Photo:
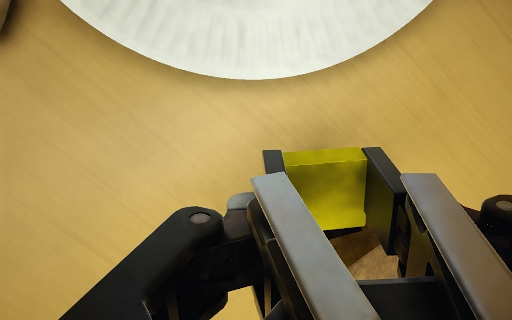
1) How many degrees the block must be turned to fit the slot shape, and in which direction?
3° clockwise
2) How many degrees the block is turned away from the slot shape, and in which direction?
3° counterclockwise
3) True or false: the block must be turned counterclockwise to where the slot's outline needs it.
False
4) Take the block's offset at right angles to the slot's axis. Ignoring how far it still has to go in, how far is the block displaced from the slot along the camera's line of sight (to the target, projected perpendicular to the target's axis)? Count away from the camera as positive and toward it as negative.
-8.0 mm
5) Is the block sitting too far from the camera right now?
No
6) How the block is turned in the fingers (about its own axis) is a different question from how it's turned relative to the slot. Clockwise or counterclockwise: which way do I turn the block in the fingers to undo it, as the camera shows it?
clockwise
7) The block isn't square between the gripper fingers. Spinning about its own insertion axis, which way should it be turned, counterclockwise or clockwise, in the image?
clockwise
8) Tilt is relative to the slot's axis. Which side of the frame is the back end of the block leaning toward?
Right
